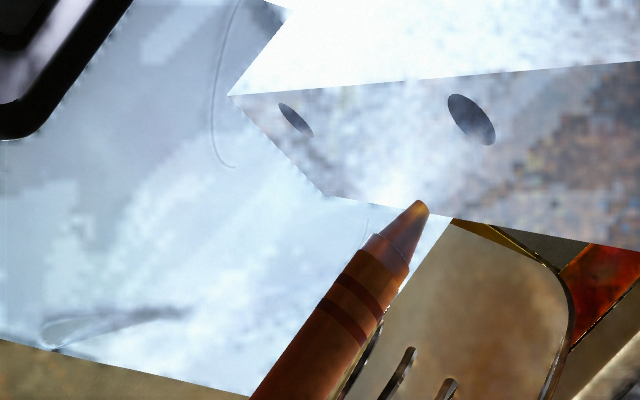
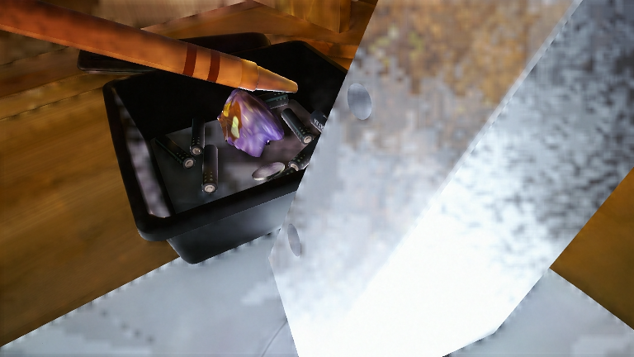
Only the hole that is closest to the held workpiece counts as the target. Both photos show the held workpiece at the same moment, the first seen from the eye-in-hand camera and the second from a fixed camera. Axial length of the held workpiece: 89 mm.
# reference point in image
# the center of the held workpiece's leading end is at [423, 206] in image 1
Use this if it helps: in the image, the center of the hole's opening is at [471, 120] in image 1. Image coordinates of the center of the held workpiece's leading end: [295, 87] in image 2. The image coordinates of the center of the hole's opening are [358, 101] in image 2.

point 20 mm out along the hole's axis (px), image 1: [420, 205]
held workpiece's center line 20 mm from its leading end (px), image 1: [360, 297]
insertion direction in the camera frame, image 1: [0.54, -0.79, 0.29]
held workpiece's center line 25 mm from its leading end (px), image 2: [191, 59]
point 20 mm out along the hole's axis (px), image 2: [293, 88]
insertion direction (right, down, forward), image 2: [0.87, 0.05, 0.49]
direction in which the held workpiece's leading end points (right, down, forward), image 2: [0.90, 0.14, 0.42]
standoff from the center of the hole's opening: 1.97 cm
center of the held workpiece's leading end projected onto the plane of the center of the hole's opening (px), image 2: [360, 100]
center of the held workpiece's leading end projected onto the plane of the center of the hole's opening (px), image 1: [474, 122]
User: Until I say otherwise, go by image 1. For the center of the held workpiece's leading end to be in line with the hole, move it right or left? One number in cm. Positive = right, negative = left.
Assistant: -0.06
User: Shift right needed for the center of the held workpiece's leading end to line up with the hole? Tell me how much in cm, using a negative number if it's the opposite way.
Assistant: -0.06
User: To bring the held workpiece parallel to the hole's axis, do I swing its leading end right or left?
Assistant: left
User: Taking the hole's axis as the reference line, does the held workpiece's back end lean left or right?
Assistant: left
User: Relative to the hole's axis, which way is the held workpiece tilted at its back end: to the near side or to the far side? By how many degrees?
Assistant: near side, 5.0°
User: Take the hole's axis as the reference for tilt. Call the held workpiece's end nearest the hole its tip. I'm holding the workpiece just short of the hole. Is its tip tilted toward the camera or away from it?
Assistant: Away from the camera.
